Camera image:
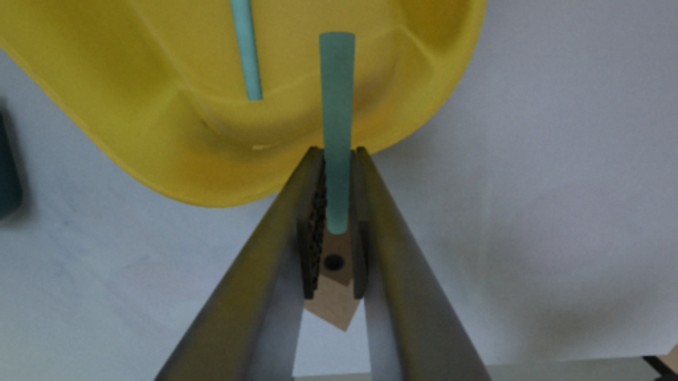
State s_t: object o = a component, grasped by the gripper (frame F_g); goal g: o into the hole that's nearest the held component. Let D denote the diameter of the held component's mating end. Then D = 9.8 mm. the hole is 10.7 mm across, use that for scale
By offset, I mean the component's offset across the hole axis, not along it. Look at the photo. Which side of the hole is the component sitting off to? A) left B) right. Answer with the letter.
B

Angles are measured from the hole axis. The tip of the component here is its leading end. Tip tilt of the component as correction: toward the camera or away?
As correction, the tip should be tilted 2° toward the camera.

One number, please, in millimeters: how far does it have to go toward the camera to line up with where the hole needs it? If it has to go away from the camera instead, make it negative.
-9.2 mm

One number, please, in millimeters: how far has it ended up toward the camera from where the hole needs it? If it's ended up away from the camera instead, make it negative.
+9.2 mm
